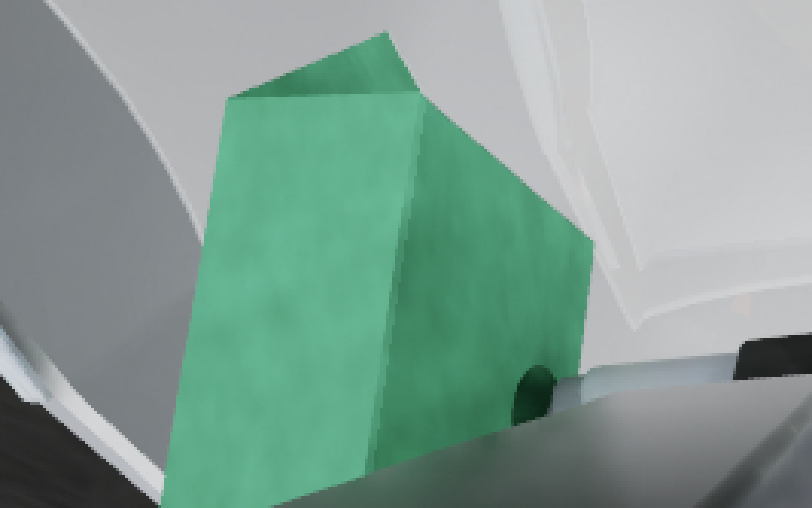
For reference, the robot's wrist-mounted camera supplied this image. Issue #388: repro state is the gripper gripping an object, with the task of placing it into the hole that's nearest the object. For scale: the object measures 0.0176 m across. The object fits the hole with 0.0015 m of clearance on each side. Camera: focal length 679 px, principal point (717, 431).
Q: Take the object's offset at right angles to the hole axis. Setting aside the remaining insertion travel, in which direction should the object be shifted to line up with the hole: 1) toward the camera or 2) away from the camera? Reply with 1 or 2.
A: 1
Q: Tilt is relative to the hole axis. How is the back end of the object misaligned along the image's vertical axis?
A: Tilted up
